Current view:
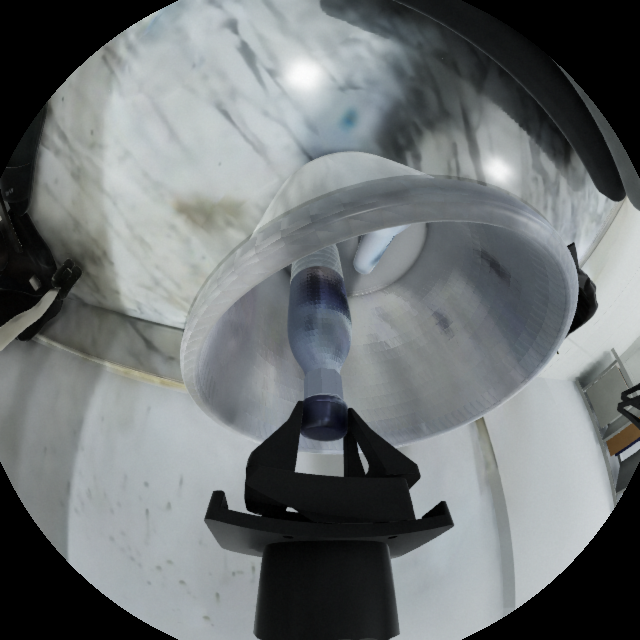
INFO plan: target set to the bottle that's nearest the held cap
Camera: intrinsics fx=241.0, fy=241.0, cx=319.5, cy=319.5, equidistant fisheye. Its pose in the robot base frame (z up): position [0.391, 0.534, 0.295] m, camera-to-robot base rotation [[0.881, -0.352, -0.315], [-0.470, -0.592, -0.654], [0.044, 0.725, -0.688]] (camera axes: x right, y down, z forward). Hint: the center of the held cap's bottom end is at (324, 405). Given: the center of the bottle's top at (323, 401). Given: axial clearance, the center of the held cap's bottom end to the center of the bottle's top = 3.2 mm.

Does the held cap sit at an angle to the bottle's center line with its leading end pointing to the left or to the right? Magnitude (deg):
6° right

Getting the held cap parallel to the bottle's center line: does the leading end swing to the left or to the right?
left

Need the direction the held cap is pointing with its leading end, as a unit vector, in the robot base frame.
[0.04, -0.15, -0.99]

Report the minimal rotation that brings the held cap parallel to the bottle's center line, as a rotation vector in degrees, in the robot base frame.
[9, 2, 0]

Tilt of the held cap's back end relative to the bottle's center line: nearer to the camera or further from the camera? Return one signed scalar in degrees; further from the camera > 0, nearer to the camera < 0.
-7

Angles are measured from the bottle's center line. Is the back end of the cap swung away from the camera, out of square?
No

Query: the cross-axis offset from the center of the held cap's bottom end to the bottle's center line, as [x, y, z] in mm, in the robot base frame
[-0.1, 0.1, 0.0]
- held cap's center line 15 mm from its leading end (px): (323, 423)
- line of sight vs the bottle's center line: 66°
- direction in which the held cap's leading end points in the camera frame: [0.06, -0.64, 0.77]
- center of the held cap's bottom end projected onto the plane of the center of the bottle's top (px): (324, 401)
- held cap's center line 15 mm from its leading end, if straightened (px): (325, 423)
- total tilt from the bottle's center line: 9°
